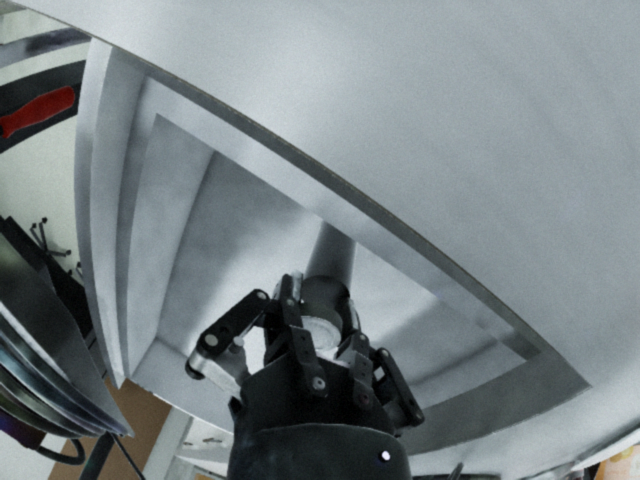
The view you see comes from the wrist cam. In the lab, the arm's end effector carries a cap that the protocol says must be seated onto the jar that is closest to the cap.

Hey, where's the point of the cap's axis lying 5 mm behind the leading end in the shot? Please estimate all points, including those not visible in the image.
[312, 327]
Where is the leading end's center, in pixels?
[313, 321]
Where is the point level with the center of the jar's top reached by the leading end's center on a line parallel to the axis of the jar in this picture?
[320, 290]
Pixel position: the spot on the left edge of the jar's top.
[298, 288]
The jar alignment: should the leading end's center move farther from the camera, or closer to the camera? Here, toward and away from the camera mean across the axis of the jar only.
Farther
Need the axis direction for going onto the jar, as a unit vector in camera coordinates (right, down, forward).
[0.18, -0.57, 0.80]
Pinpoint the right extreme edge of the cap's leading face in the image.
[341, 326]
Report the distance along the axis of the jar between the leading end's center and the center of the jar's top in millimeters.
30 mm
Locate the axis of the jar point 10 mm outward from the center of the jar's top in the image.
[321, 304]
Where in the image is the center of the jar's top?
[324, 294]
